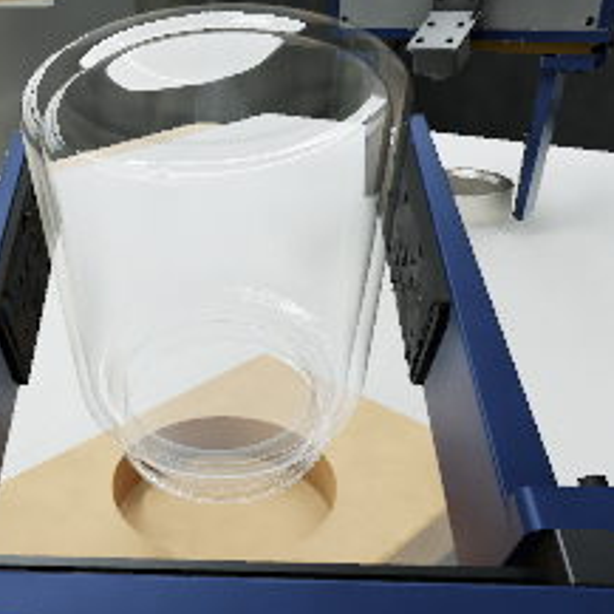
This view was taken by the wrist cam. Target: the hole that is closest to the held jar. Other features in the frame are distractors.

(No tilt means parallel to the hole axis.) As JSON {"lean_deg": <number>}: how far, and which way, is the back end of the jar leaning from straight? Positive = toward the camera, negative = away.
{"lean_deg": 17}

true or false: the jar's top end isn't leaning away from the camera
true

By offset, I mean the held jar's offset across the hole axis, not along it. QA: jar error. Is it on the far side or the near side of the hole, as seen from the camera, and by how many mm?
Far side, 3.0 mm

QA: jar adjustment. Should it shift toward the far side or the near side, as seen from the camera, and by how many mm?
Near side, 3.0 mm
